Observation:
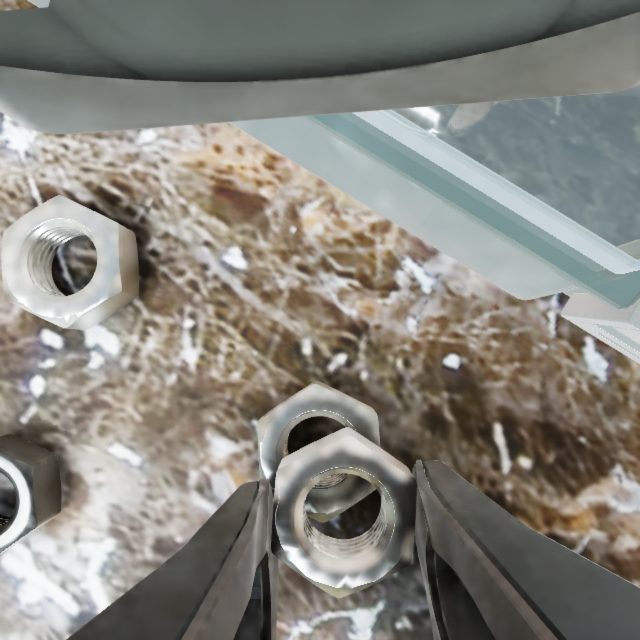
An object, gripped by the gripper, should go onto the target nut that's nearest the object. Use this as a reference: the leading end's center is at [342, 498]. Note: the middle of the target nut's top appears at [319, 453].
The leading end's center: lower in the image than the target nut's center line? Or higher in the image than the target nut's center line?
Lower
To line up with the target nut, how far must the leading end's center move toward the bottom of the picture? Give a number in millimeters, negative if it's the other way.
-7.7
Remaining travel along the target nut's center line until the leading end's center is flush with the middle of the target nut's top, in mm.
Unclear from nearly end-on: probably 0 to 9 mm. A look from the side would help.
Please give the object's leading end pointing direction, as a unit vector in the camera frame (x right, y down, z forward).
[0.02, 0.04, 1.00]
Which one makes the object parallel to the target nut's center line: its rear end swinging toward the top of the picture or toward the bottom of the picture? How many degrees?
0°
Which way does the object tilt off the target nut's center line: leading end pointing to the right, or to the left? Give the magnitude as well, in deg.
0°
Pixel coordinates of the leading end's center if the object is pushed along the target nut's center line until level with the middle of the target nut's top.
[342, 494]
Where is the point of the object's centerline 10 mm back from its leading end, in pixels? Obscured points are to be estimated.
[343, 514]
